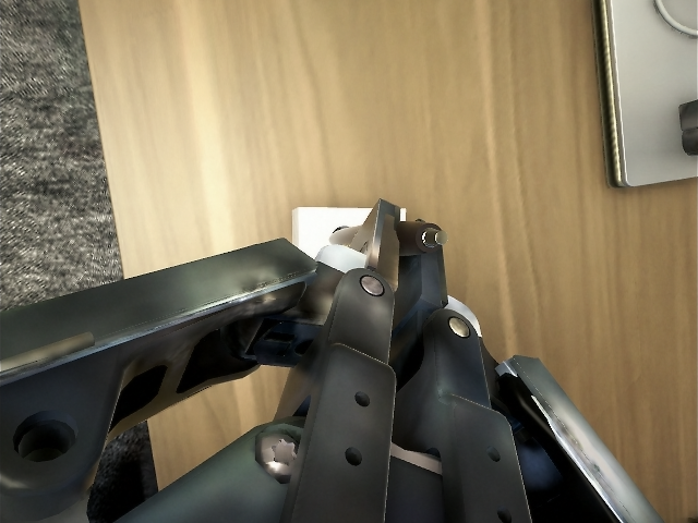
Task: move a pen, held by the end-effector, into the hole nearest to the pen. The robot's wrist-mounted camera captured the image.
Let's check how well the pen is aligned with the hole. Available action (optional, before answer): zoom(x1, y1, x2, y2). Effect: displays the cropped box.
zoom(290, 200, 400, 310)
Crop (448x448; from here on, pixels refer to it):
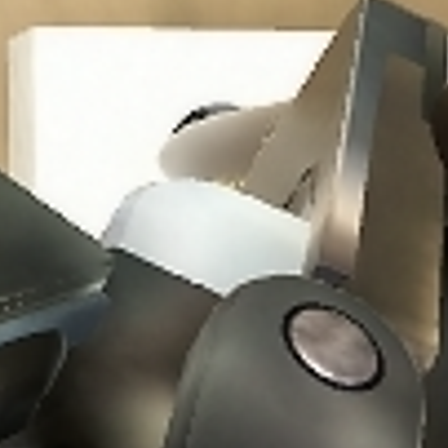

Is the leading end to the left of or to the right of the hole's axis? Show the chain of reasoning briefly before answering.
Leading end at (177, 159), hole at (221, 160)
Gap along the axis ≈ 2.1 mm
Pushed straight in, it lands at (175, 159)
Its miss has a component of 46.5 px left
Scale that way ≈ 7.83 px/mm
Offset = 46.5 / 7.83 = 5.9 mm
Final answer: Left

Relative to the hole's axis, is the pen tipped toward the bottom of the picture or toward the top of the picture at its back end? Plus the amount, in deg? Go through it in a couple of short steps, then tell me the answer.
Leading end at (177, 159)
30 mm back along its center line: (224, 158)
If it were straight, that would be at (223, 165)
The difference has a component of 7.2 px toward the top of the picture
At about 9.2 px/mm, that's 7.2 / 9.2 = 0.8 mm
Its back end leans asin(0.8 / 30) = 2° that way, so its leading end points toward the bottom of the picture
Final answer: 2° up

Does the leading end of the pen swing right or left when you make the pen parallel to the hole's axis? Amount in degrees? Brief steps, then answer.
Leading end at (177, 159)
30 mm back along its center line: (224, 158)
If it were straight, that would be at (223, 165)
The difference has a component of 1.1 px right
At about 9.03 px/mm, that's 1.1 / 9.03 = 0.1 mm
Its back end leans asin(0.1 / 30) = 0° that way
Final answer: 0°
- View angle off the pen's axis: 10°
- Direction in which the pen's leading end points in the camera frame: [-0.20, -0.04, 0.98]
